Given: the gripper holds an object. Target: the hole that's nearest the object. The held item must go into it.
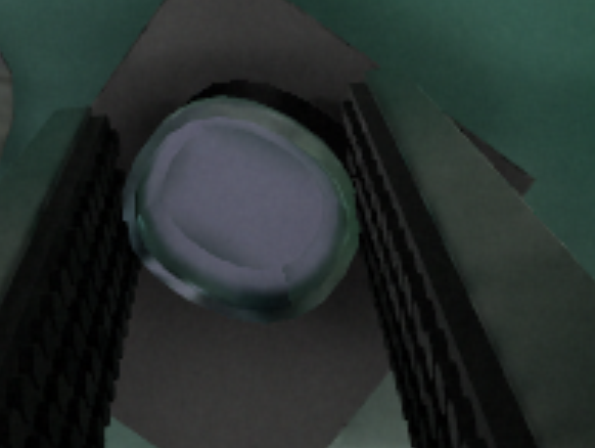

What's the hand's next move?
Swing the object's back end 4° left, pivoting on its leading end. Move the object 2 mm right. Then guide it straight in.
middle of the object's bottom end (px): (243, 196)
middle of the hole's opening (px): (258, 186)
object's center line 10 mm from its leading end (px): (242, 211)
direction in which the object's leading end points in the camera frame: [0.02, -0.07, 1.00]

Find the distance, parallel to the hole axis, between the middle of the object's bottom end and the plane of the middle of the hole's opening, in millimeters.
Unclear from nearly end-on: probably 0 to 6 mm. A look from the side would settle it.
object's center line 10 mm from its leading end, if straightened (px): (235, 210)
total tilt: 4°
